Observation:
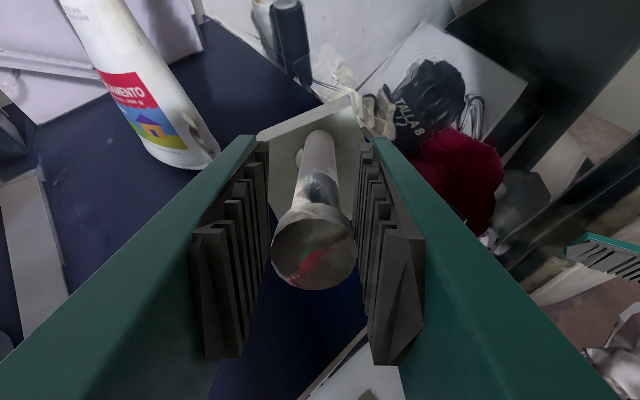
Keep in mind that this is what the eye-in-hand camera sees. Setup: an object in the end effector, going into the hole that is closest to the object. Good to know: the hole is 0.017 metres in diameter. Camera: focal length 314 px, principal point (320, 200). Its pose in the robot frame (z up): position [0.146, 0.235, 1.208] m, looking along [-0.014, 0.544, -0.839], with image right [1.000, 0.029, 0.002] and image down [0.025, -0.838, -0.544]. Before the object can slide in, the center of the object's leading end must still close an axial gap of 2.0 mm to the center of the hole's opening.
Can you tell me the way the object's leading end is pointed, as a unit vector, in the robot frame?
[-0.01, 0.85, -0.53]
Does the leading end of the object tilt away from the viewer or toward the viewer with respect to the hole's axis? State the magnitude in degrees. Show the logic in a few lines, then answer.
Leading end at (319, 144)
50 mm back along its center line: (317, 176)
If it were straight, that would be at (316, 173)
The difference has a component of 2.7 px away from the viewer
At about 2.29 px/mm, that's 2.7 / 2.29 = 1.2 mm
Its tail end leans asin(1.2 / 50) = 1° that way, so its leading end points toward the viewer
Answer: 1° toward
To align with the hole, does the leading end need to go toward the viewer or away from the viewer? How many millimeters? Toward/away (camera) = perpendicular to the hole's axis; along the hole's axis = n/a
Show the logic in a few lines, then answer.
Leading end at (319, 144), hole at (310, 160)
Gap along the axis ≈ 2.0 mm
Pushed straight in, it lands at (319, 143)
Its miss has a component of 18.2 px toward the viewer
Scale that way ≈ 1.71 px/mm
Offset = 18.2 / 1.71 = 10.6 mm
Answer: 10.6 mm away
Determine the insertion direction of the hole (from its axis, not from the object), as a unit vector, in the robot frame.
[0.00, 0.84, -0.55]
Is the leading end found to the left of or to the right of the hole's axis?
Right
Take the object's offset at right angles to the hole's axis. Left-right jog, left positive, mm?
3.8 mm
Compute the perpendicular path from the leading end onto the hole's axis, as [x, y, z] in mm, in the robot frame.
[-5.1, -5.5, -8.4]
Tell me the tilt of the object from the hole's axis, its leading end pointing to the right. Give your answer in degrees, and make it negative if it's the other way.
-1
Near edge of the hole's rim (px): (312, 145)
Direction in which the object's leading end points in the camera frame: [0.01, -0.43, 0.90]
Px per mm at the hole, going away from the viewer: 1.7
